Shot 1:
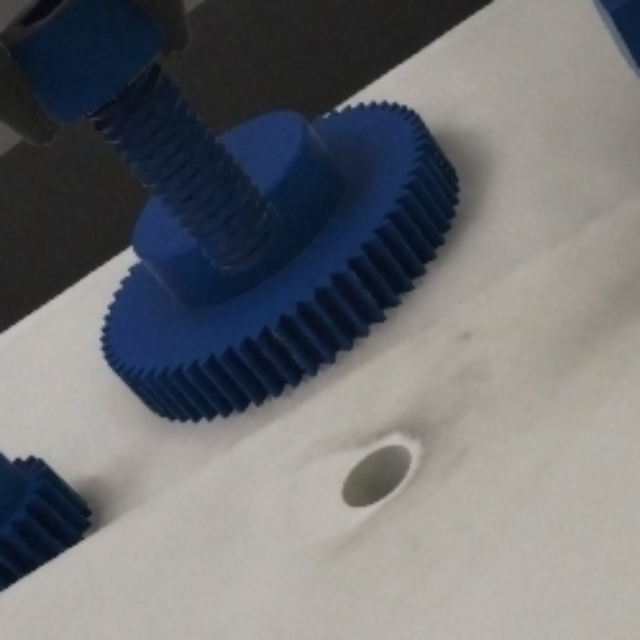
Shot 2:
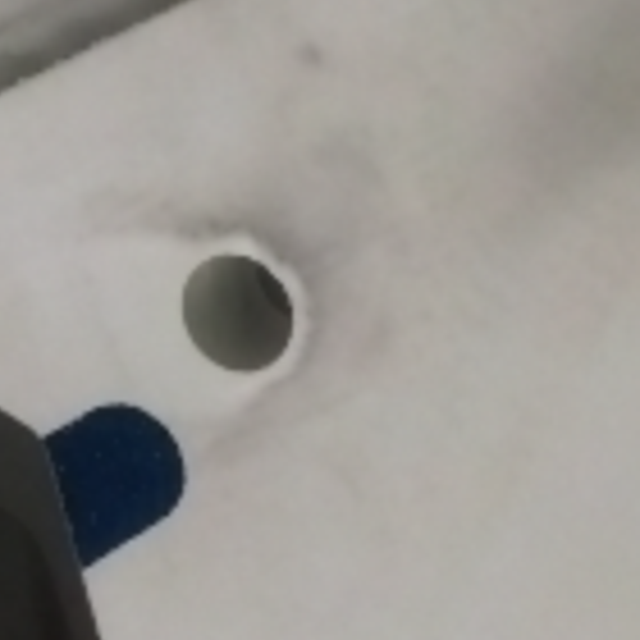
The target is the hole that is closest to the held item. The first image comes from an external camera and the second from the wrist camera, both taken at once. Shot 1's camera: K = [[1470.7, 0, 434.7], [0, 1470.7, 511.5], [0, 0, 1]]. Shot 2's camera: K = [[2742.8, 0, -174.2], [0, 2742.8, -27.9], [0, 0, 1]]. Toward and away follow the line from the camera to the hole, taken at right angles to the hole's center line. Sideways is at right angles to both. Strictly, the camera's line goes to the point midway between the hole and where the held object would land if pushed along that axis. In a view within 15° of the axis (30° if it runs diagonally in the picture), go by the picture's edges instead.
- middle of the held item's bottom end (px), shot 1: (251, 245)
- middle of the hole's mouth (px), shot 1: (375, 474)
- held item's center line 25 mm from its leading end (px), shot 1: (71, 30)
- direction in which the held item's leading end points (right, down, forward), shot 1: [0.54, 0.63, 0.55]
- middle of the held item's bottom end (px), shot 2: (129, 463)
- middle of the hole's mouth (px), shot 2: (236, 313)
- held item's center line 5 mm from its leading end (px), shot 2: (91, 486)
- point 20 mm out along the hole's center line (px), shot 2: (113, 387)
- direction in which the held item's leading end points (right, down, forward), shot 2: [0.57, -0.14, 0.81]
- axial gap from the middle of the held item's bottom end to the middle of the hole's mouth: 31.9 mm
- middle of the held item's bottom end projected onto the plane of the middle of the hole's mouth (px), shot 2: (326, 333)
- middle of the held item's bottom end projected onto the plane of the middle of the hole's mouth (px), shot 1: (427, 466)
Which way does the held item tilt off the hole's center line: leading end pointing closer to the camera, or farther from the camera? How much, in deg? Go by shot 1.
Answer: closer, 1 deg
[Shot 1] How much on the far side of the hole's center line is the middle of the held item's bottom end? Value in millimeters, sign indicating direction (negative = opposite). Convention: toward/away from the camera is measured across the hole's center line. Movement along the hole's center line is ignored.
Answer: -5.2
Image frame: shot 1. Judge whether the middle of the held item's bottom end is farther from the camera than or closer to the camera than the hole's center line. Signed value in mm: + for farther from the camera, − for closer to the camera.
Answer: -5.2
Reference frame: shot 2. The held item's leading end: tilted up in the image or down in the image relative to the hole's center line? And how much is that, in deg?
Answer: 0 deg
